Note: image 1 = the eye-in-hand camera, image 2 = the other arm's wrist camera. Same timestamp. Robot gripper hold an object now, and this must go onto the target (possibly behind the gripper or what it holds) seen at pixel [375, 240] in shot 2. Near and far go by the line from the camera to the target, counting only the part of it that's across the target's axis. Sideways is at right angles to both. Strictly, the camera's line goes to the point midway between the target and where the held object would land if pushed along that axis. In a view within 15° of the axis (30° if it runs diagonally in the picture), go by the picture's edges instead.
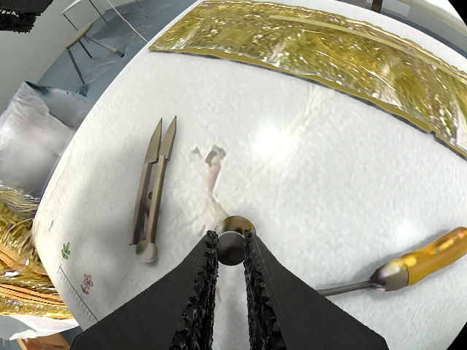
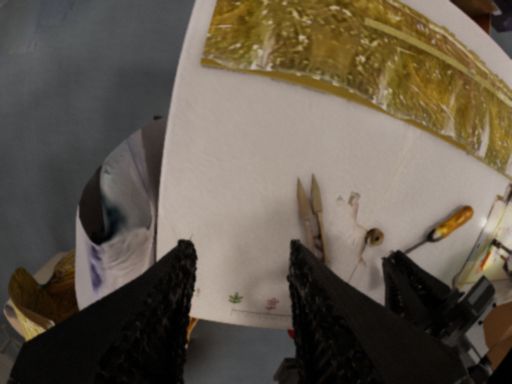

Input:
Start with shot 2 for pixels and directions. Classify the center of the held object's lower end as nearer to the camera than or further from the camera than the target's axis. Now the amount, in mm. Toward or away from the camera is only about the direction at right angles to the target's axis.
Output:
further, 9 mm
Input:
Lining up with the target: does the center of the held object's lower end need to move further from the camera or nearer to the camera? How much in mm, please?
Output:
nearer, 9 mm
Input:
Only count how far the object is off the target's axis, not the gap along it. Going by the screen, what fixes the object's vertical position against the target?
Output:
Bring it higher
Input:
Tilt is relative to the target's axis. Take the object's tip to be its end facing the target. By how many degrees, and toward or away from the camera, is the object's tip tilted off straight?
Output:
19 degrees, toward the camera.
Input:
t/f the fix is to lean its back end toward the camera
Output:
true
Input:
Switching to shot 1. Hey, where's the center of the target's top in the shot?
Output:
(235,234)
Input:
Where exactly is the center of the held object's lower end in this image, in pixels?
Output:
(231,247)
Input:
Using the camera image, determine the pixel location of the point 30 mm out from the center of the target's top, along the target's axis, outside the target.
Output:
(221,230)
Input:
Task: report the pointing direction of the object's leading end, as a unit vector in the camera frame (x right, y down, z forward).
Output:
[0.00, 0.09, 1.00]
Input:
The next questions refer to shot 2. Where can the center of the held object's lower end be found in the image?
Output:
(388,255)
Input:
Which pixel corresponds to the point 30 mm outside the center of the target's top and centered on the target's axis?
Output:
(387,253)
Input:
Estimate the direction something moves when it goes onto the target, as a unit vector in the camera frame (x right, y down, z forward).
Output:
[-0.04, -0.34, 0.94]
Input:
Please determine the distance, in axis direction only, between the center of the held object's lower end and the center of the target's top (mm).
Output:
25 mm
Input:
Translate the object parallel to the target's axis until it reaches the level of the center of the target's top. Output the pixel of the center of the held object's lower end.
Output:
(378,244)
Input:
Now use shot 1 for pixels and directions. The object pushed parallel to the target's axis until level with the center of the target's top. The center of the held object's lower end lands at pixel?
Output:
(240,247)
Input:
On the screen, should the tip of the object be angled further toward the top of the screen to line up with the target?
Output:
No
